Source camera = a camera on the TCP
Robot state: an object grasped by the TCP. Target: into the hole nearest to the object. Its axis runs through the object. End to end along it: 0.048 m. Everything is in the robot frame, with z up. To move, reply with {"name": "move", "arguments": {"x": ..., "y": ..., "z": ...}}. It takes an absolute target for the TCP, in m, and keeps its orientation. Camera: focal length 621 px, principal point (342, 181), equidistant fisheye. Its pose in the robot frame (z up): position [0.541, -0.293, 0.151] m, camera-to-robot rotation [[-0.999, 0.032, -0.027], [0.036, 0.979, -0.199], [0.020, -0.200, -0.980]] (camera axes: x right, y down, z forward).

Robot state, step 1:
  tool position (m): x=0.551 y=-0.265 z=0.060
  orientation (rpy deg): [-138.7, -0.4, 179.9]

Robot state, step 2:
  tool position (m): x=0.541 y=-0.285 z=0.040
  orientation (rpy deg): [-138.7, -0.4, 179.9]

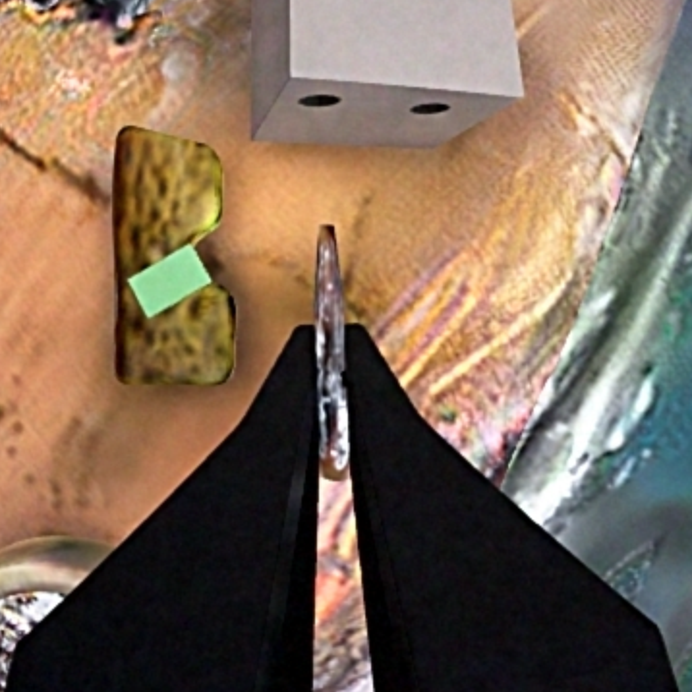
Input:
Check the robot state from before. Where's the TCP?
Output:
x=0.541 y=-0.285 z=0.040
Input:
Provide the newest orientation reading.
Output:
[-138.7, -0.4, 179.9]
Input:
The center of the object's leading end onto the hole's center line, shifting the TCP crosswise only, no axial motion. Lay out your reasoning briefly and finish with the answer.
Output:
Now at x=0.541 y=-0.285 z=0.040
Move by x=0.001 y=0.000 z=-0.003
x: 0.541 + 0.001 = 0.542
y: -0.285 + 0.000 = -0.285
z: 0.040 - 0.003 = 0.037
Answer: {"name": "move", "arguments": {"x": 0.542, "y": -0.285, "z": 0.037}}
